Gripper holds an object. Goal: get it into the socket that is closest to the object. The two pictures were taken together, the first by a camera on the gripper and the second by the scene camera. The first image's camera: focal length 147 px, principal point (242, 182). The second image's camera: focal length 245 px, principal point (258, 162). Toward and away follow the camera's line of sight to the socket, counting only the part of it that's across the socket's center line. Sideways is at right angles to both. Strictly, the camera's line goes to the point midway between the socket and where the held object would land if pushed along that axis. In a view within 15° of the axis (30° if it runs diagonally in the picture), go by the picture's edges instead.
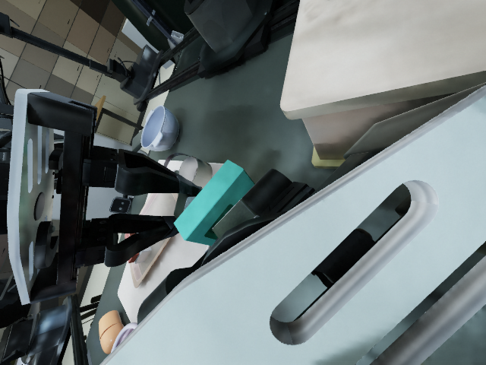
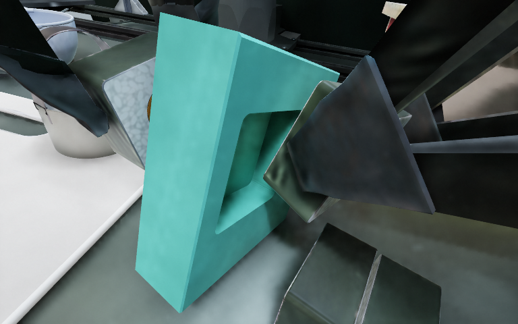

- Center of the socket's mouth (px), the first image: (227, 224)
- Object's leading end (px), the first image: (233, 214)
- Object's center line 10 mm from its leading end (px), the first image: (239, 222)
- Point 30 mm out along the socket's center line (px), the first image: (246, 244)
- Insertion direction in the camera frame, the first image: [-0.66, -0.44, 0.61]
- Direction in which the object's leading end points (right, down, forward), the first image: [-0.65, -0.62, 0.43]
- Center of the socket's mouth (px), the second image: (263, 166)
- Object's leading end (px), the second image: (312, 130)
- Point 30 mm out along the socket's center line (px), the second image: (345, 209)
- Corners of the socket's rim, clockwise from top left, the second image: (244, 113), (303, 109), (273, 197), (213, 237)
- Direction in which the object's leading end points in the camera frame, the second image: [-0.66, -0.62, 0.42]
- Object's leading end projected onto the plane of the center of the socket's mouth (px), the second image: (292, 122)
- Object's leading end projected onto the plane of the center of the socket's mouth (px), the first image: (228, 210)
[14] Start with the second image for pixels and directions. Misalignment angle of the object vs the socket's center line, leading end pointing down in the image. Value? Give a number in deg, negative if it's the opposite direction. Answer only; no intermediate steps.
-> -14.2
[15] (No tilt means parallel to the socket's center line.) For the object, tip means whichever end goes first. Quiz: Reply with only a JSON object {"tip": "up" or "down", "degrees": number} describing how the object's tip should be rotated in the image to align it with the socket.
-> {"tip": "down", "degrees": 14.2}
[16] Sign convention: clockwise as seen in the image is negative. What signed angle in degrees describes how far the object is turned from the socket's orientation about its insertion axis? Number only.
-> 3.0
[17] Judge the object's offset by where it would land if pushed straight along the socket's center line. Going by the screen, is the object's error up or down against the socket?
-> The error is up on the screen.
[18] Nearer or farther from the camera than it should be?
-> farther
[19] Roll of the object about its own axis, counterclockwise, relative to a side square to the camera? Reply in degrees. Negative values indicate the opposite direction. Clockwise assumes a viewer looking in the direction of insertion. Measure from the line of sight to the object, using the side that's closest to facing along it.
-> 19.6
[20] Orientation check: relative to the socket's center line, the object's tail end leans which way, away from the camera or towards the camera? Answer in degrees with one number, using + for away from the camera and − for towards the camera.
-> -3.0
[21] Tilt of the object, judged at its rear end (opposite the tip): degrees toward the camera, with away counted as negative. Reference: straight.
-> 3.0°
